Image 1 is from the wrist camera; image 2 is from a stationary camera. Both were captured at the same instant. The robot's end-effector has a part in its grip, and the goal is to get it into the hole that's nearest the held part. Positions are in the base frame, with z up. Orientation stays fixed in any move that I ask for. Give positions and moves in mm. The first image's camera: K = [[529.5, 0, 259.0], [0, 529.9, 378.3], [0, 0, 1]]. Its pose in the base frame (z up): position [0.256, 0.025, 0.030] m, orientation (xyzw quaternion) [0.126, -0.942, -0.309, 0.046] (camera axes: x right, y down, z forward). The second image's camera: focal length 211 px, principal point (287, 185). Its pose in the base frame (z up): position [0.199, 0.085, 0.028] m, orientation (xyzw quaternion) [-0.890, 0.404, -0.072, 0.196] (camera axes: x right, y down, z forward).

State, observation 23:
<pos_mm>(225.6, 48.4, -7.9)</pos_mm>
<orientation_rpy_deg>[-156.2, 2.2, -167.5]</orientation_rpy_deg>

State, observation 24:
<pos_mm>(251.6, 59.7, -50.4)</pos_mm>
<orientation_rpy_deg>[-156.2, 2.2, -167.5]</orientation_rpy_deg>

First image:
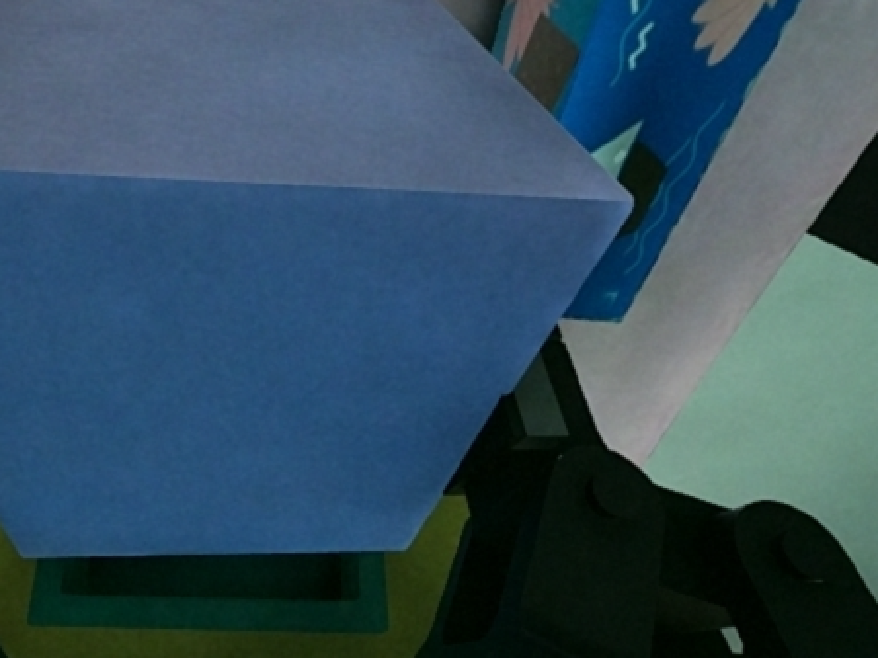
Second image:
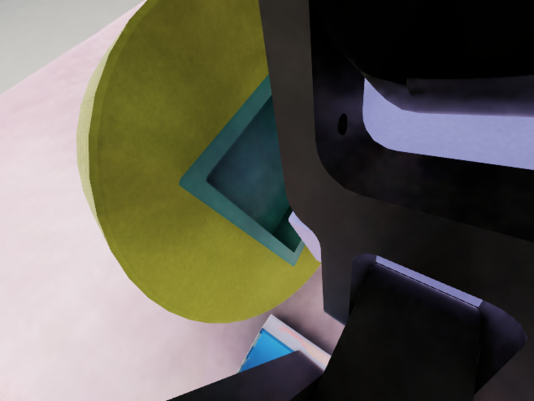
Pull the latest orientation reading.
[-156.2, 2.2, -167.5]
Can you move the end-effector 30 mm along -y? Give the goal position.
(251.6, 29.7, -50.4)
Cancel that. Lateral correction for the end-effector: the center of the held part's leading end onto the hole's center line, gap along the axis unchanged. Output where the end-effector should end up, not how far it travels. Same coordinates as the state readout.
(251.4, 61.6, -47.1)
